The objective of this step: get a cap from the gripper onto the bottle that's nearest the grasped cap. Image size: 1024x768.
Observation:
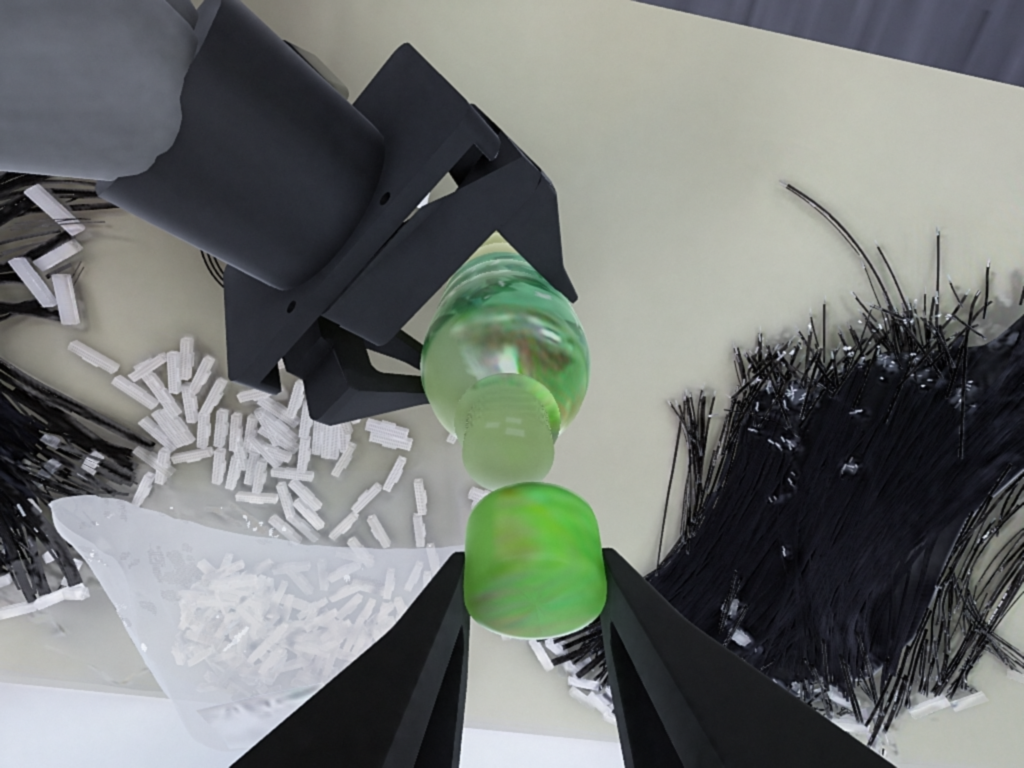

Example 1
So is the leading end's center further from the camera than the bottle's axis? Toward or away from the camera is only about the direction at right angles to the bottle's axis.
Yes

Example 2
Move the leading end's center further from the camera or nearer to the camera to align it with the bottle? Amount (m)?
Nearer, 0.0073 m
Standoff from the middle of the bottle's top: 0.0200 m
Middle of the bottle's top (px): x=508, y=455

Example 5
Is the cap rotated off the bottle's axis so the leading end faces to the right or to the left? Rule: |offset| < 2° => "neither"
neither
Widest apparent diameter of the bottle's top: 93 px
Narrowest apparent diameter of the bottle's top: 79 px

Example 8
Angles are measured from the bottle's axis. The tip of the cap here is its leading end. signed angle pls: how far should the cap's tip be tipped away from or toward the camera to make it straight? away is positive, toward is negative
+11.4°
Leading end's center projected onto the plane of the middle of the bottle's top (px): x=528, y=477
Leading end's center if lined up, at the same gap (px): x=508, y=501
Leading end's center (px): x=531, y=527
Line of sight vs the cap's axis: 50.8°
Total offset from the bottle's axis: 0.0088 m
